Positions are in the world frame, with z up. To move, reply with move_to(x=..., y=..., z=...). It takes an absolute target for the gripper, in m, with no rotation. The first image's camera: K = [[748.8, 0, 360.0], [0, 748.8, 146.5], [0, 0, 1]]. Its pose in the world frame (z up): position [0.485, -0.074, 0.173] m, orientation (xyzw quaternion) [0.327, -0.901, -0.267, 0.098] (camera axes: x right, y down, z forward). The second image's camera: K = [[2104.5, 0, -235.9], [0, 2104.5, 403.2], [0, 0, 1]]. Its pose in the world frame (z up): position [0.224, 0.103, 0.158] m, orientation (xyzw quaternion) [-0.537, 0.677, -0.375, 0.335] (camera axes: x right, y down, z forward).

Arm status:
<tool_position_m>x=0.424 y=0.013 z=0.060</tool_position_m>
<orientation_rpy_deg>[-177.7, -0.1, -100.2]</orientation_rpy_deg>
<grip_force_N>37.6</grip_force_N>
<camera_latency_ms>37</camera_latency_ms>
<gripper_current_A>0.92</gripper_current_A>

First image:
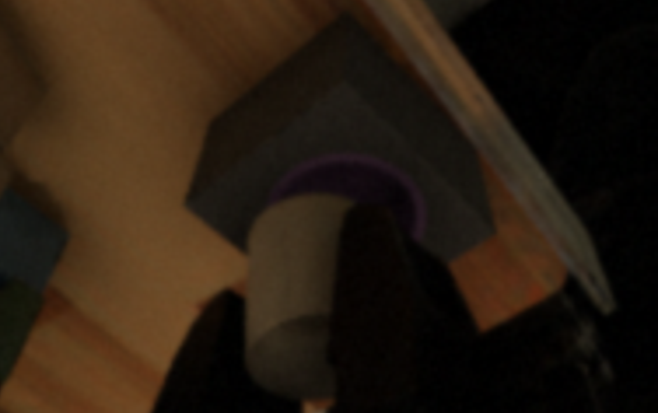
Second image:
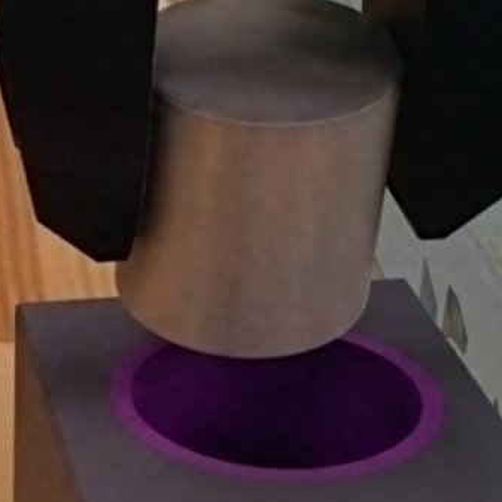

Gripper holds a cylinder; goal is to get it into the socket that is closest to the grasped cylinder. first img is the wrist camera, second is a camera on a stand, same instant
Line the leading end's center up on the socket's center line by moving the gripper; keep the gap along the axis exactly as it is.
move_to(x=0.417, y=0.011, z=0.060)
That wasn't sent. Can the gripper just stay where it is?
move_to(x=0.424, y=0.013, z=0.060)
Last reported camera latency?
37 ms
